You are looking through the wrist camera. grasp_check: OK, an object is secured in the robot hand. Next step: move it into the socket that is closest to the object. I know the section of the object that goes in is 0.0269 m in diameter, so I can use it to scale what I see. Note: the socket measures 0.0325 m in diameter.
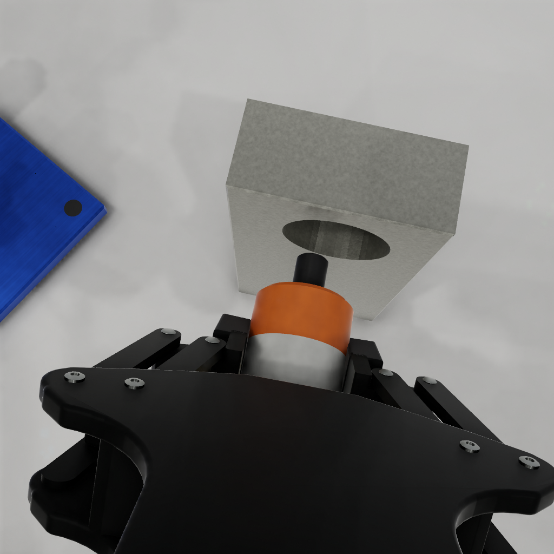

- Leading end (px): [312, 259]
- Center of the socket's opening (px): [335, 241]
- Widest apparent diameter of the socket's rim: 110 px
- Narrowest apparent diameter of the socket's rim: 35 px
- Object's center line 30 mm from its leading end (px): [294, 359]
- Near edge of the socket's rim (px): [340, 223]
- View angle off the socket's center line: 72 degrees
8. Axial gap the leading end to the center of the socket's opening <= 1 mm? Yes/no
No
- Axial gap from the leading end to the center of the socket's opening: 9.2 mm
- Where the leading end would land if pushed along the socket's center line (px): [319, 229]
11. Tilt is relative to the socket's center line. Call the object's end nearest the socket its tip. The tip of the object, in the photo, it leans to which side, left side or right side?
left
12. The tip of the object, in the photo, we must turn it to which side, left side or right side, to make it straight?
right
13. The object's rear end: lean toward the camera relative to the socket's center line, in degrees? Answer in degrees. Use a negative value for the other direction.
+10
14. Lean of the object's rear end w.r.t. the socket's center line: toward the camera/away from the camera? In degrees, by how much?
Toward, 10 degrees
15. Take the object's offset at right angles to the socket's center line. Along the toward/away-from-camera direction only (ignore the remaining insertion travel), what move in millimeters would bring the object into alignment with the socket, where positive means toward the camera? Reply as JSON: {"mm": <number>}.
{"mm": -8.0}
